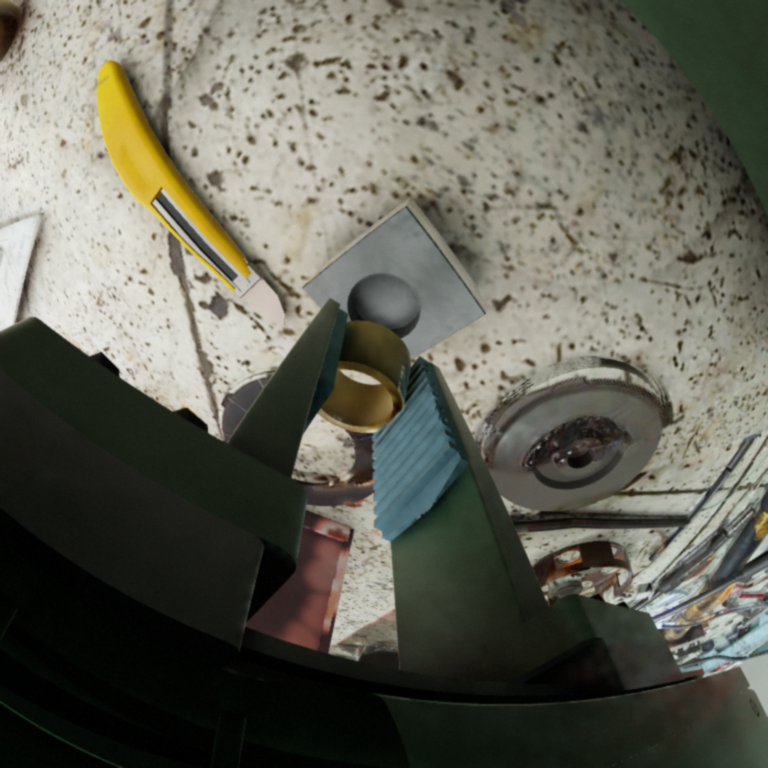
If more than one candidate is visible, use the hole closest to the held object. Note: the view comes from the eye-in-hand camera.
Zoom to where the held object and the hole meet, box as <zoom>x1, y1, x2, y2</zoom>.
<zoom>270, 220, 500, 450</zoom>
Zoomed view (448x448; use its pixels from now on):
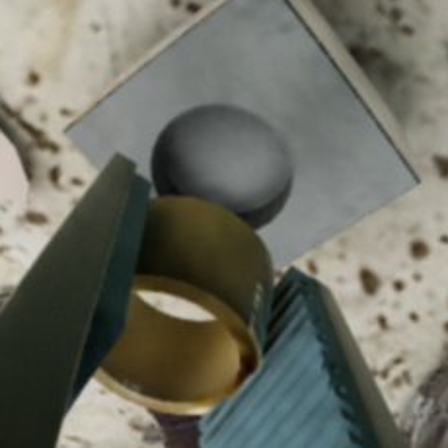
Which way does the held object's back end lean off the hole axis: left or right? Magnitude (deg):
0°
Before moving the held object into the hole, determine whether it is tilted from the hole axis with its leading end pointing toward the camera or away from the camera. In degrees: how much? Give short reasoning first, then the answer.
If it were straight, the held object would be seen about 31° from end-on
It's seen about 41° from end-on
Its back end leans 41 - 31 = 10° away from the camera, so its leading end points toward the camera
Final answer: Toward, 10°
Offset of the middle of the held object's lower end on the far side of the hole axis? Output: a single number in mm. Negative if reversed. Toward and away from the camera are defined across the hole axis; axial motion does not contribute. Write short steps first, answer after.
Leading end at (187, 269), hole at (221, 172)
Gap along the axis ≈ 36.6 mm
Pushed straight in, it lands at (218, 173)
Its miss has a component of 1.6 px away from the camera
Scale that way ≈ 4.81 px/mm
Offset = 1.6 / 4.81 = 0.3 mm
Final answer: 0.3
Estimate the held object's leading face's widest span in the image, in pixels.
175 px
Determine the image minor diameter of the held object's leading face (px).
130 px
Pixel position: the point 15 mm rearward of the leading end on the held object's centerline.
(164, 340)
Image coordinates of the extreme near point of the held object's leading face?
(208, 199)
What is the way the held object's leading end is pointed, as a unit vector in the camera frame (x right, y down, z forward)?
[0.17, -0.68, 0.71]
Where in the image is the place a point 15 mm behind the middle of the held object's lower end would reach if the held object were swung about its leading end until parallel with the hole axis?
(169, 326)
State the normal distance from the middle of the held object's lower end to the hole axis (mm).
0.7 mm
